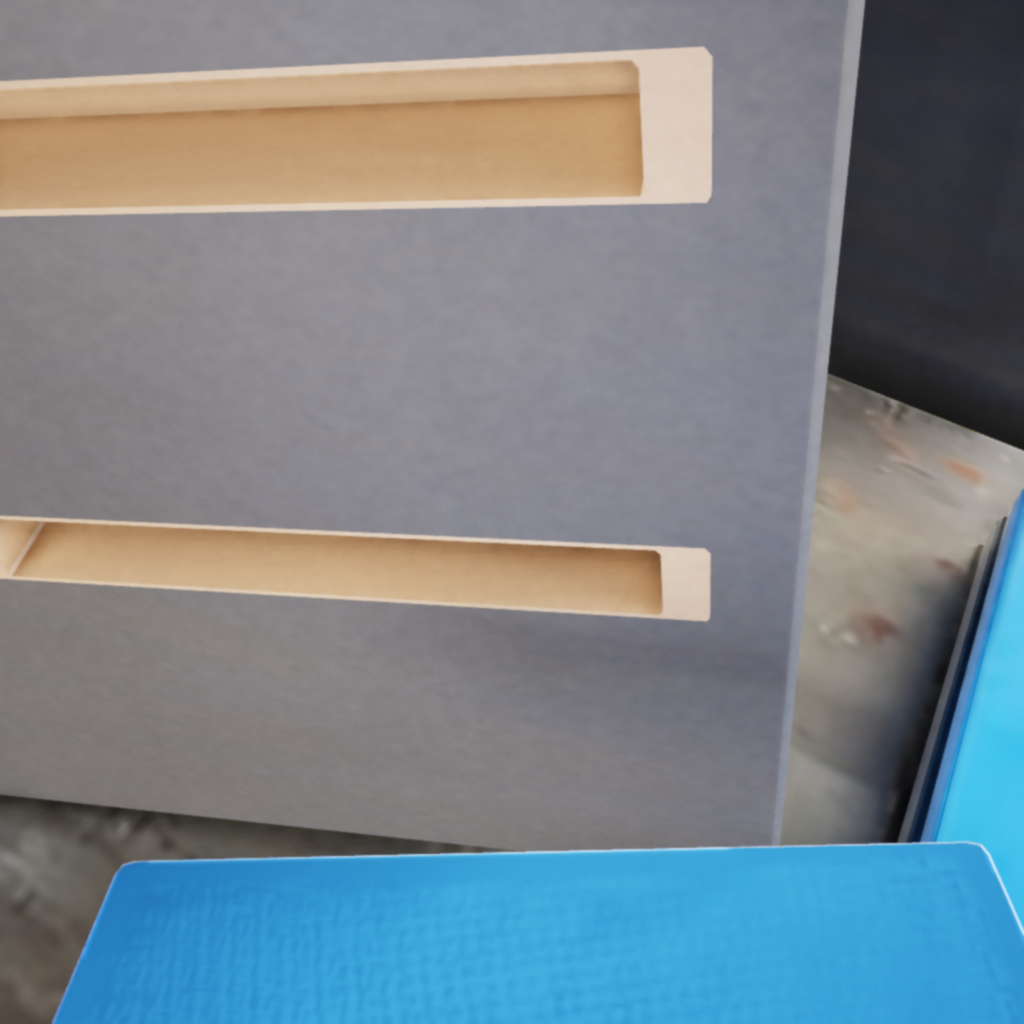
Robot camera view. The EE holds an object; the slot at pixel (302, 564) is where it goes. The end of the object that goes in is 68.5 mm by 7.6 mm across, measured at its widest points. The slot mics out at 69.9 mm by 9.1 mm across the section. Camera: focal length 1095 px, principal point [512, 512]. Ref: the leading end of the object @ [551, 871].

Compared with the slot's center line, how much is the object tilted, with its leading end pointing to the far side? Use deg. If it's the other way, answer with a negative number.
14
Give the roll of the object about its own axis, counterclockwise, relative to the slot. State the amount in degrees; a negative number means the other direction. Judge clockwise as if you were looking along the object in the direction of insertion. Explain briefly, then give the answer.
Across its leading end, its midline runs from [143, 874] to [976, 869]
Matched to the slot, that would run from [149, 889] to [980, 853]
So it's rolled about 3° clockwise
So: -3
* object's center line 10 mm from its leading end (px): [551, 986]
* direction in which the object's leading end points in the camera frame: [0.03, -0.56, 0.83]
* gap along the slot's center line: 25.8 mm
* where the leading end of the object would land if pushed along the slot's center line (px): [592, 619]
